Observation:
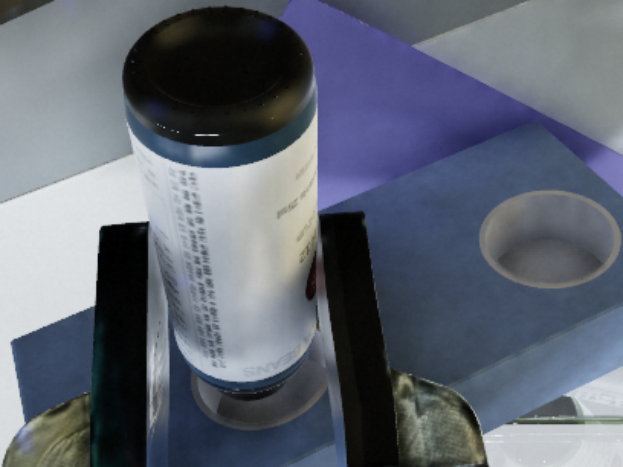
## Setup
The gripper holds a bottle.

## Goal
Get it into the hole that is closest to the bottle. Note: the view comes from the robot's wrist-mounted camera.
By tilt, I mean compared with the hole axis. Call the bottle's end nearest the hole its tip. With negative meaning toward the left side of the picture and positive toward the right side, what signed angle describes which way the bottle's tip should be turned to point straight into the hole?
+8°

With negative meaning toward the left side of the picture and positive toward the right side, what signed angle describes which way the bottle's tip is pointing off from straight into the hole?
-8°

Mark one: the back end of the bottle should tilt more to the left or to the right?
left

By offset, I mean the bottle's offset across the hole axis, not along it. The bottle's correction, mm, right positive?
2 mm

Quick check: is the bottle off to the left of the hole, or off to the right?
It's off to the left.

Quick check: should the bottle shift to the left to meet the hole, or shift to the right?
It should shift to the right.

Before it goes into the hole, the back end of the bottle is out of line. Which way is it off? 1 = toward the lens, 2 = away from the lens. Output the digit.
1

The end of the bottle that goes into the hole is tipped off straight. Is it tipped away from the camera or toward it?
away
